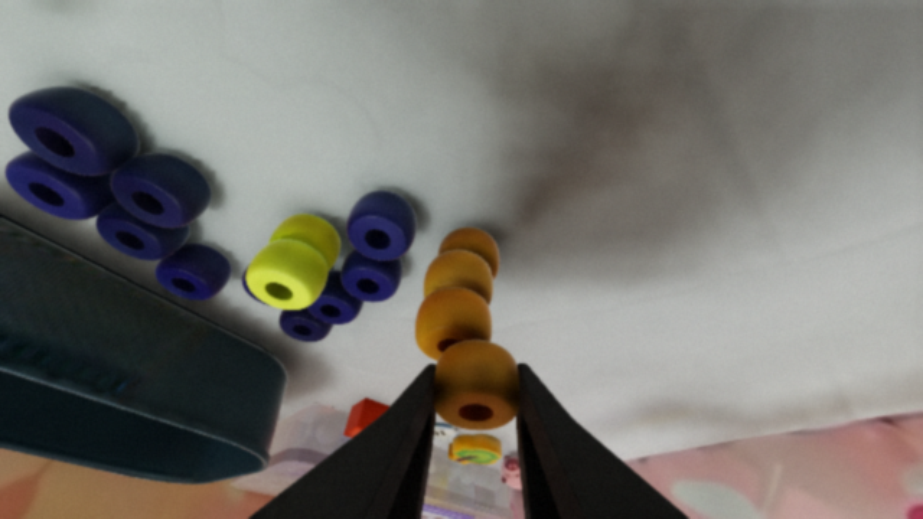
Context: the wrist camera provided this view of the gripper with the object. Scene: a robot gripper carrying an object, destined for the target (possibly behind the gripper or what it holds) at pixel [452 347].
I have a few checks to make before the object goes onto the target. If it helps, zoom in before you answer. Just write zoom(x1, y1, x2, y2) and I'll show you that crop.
zoom(390, 260, 590, 460)
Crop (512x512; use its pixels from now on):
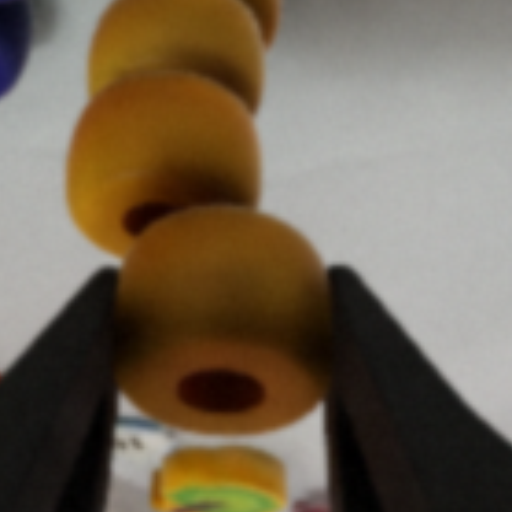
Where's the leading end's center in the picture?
[224, 258]
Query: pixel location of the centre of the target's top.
[160, 224]
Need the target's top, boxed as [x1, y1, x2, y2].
[70, 171, 250, 270]
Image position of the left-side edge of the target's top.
[70, 219]
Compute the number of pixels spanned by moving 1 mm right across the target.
7.2
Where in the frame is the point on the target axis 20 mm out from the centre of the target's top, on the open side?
[148, 370]
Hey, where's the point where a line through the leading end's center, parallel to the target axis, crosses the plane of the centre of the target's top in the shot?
[224, 233]
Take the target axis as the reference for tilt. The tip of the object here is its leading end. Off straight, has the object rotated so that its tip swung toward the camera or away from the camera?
Away from the camera
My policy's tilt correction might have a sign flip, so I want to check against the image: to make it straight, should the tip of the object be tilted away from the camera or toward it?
The tip should be tilted toward the camera.
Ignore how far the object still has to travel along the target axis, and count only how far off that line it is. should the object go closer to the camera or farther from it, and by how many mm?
closer to the camera, 1.5 mm
